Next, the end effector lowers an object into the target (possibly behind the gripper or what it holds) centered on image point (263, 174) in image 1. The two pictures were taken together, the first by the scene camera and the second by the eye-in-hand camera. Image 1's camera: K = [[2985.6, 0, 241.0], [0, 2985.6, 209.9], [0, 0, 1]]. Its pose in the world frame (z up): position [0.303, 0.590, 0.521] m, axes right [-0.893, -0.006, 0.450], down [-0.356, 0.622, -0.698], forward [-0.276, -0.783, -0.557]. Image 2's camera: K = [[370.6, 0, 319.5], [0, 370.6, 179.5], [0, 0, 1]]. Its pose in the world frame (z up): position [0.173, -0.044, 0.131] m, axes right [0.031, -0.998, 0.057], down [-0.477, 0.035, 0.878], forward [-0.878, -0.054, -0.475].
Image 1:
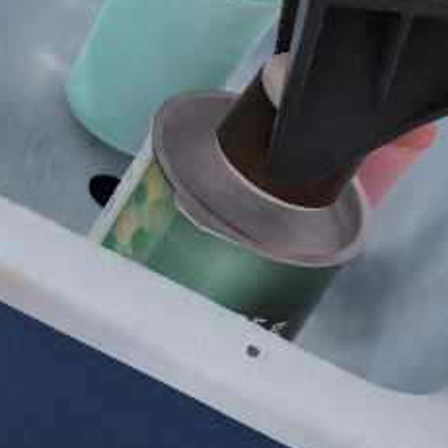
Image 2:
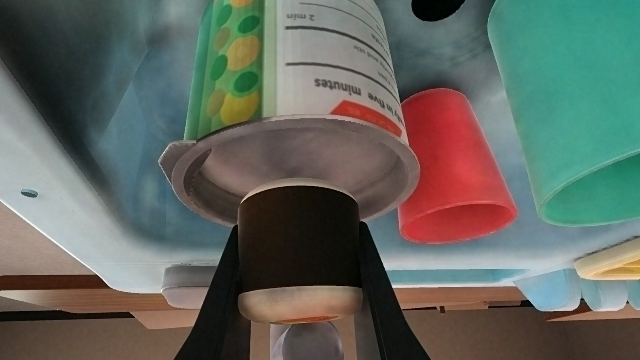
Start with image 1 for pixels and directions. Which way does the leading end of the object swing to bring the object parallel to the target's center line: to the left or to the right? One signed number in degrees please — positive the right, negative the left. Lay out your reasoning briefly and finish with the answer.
Leading end at [270, 174]
10 mm back along its center line: [289, 149]
If it were straight, that would be at [287, 148]
The difference has a component of 2.1 px to the right
At about 3.76 px/mm, that's 2.1 / 3.76 = 0.6 mm
Its tail end leans asin(0.6 / 10) = 3° that way, so its leading end points to the left
Answer: 3
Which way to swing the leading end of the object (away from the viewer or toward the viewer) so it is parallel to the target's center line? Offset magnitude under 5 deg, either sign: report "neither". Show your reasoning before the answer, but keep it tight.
If it were straight, the object would be seen about 57° from end-on
It's seen about 58° from end-on
Its tail end leans 58 - 57 = 1° away from the viewer, so its leading end points toward the viewer
Answer: neither
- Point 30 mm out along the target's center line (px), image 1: [315, 94]
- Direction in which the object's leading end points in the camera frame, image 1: [-0.50, 0.68, 0.54]
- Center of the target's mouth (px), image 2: [299, 191]
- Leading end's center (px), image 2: [298, 197]
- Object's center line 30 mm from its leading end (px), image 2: [302, 309]
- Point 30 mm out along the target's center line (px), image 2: [302, 303]
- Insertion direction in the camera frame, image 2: [-0.06, -0.88, 0.47]
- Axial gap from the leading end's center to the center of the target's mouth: 0.9 mm
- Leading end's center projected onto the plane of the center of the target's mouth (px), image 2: [298, 194]
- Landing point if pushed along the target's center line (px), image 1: [268, 177]
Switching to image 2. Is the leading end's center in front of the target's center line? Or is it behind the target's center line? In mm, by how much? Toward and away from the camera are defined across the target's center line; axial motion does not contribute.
Behind, 1.7 mm
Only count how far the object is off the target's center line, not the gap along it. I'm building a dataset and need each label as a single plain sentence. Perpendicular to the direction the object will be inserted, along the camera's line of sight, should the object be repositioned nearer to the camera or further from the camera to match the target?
It should be repositioned nearer to the camera.
